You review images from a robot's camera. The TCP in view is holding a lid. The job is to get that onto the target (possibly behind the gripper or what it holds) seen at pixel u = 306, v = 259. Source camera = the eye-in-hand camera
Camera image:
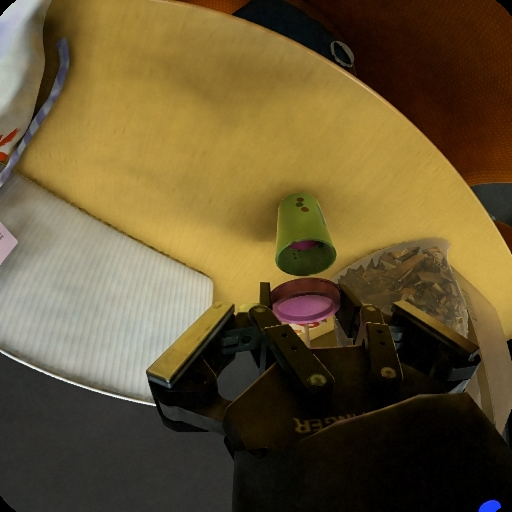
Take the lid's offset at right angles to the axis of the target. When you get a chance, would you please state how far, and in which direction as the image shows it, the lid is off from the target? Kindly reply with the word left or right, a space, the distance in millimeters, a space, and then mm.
left 4.1 mm
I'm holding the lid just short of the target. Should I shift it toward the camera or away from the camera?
I should shift it toward the camera.
